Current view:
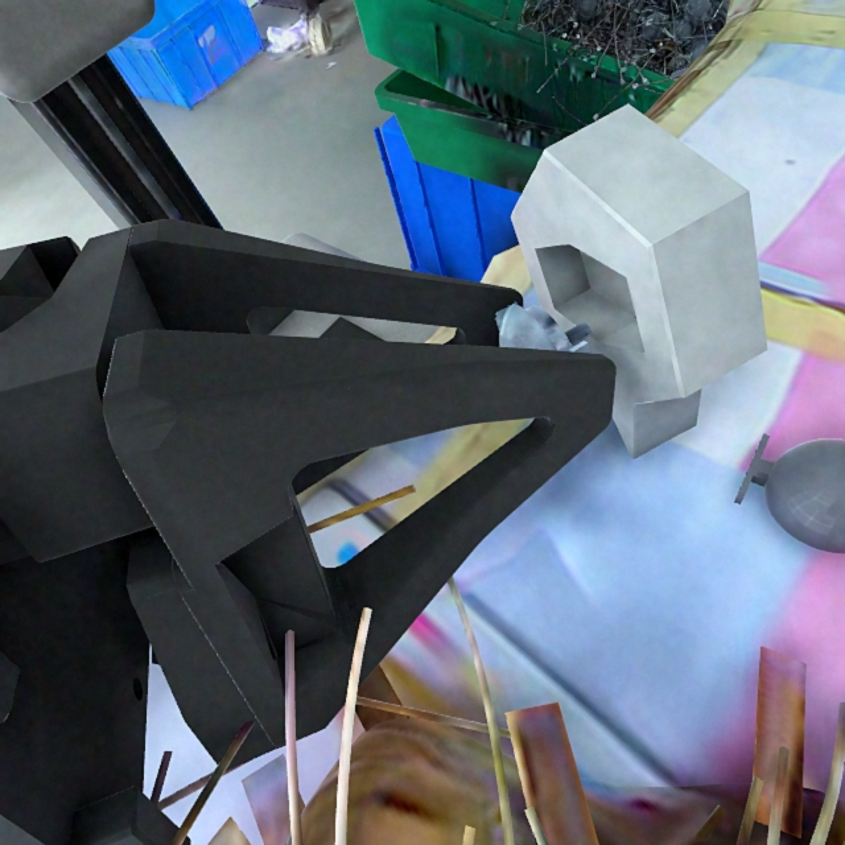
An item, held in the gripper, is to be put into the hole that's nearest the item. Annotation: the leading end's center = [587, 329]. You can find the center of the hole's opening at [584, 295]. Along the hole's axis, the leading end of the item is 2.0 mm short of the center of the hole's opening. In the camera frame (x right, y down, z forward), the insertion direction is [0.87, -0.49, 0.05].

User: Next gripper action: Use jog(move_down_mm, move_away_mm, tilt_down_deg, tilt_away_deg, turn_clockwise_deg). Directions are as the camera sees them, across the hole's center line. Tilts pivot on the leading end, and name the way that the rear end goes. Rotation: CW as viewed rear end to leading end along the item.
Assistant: jog(-6.2, -2.2, -2, -2, 0)
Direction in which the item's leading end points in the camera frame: [0.85, -0.52, 0.01]
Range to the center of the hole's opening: 12.1 cm
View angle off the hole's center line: 67°
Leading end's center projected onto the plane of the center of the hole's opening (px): [595, 324]
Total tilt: 3°
